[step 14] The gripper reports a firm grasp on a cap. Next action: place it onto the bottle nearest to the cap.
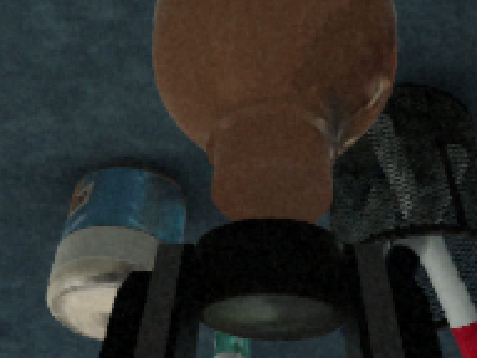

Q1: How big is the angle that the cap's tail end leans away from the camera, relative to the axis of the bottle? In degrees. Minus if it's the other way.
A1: +9
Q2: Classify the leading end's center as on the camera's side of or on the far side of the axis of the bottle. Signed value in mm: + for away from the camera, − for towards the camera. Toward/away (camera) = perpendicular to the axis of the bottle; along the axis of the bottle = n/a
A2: +2.9
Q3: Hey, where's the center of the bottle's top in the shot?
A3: [272, 196]
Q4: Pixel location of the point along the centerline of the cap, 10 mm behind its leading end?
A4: [268, 296]
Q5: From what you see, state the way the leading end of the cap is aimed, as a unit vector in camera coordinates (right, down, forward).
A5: [0.08, -0.75, 0.66]
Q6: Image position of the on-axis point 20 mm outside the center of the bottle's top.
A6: [271, 283]
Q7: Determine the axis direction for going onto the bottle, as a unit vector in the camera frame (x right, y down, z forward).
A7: [0.08, -0.64, 0.76]
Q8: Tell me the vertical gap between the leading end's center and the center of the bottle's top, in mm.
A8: 10.3 mm
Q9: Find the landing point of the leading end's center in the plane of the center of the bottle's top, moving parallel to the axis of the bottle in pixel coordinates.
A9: [269, 204]
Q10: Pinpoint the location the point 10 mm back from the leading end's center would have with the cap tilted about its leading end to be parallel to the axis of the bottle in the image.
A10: [269, 292]
